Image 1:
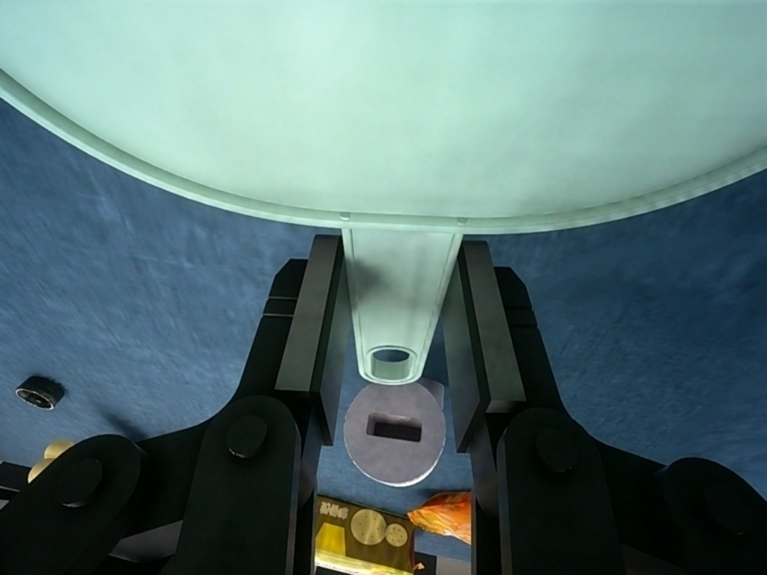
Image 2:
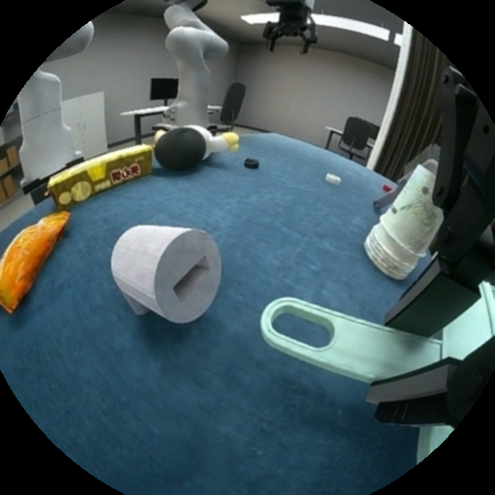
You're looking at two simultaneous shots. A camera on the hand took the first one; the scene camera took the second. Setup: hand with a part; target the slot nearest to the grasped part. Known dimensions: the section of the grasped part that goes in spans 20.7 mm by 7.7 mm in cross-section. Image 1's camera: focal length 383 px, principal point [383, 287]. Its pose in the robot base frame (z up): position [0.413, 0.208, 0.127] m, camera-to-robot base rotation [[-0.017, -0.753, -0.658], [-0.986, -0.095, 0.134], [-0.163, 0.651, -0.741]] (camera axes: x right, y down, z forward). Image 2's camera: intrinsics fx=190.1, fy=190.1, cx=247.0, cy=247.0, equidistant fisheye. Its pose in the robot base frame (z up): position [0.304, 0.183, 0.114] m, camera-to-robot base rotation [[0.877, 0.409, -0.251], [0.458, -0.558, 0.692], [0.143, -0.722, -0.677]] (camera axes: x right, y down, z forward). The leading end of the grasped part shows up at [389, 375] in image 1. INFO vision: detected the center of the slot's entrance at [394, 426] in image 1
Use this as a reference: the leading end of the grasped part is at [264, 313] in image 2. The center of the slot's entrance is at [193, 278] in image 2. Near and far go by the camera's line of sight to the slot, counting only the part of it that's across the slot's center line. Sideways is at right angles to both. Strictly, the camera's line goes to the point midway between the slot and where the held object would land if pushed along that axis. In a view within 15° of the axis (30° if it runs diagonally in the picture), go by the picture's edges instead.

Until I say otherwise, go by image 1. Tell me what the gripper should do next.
Swing the part's tail end 6° to the left and 7° toward the bottom of the picture, pivoting on its leading end. Turn it 6° clockwise, as seen from its tail end. Shift the part 12.6 mm toward the bottom of the picture. Then slide it straight in.
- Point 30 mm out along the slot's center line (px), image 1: [388, 412]
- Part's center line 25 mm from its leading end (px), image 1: [392, 342]
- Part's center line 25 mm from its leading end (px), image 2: [323, 337]
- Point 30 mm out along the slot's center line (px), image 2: [257, 296]
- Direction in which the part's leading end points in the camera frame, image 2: [-0.85, -0.27, 0.45]
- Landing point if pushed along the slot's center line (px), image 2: [204, 295]
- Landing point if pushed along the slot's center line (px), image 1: [394, 395]
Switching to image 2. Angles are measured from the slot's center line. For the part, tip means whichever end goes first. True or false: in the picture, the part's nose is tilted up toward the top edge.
True
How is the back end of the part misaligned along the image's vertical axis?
Tilted down
